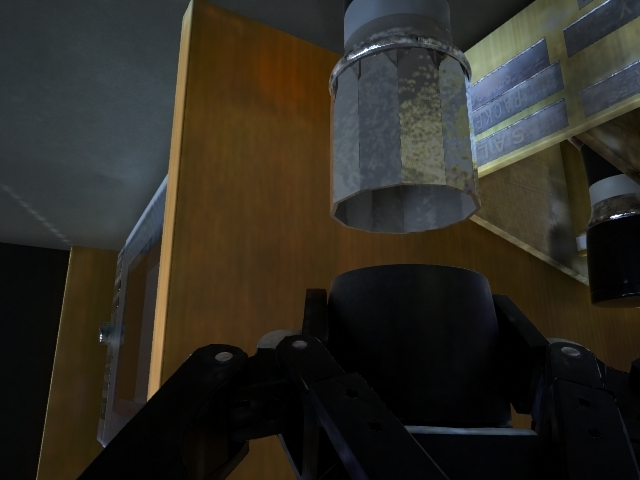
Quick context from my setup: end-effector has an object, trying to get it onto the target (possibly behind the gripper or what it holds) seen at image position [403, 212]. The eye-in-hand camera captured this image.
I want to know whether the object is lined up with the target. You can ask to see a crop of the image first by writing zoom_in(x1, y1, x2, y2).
zoom_in(290, 120, 620, 450)
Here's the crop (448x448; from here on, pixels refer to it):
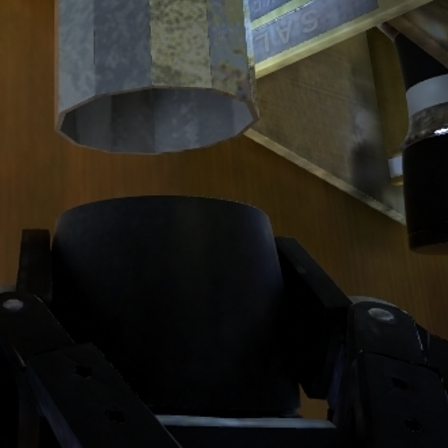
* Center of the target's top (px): (154, 125)
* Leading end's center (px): (159, 220)
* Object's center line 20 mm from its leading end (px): (162, 303)
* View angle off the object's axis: 77.4°
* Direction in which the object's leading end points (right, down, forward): [0.03, -0.95, 0.30]
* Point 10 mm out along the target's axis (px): (156, 164)
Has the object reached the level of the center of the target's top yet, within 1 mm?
No
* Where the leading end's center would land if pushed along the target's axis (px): (154, 131)
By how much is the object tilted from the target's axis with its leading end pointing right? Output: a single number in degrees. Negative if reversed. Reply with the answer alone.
1.4
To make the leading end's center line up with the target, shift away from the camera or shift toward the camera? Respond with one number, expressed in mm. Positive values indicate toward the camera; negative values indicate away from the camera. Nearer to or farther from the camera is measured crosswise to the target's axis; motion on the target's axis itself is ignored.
4.4
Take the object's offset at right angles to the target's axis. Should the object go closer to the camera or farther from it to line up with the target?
Closer
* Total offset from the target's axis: 4.4 mm
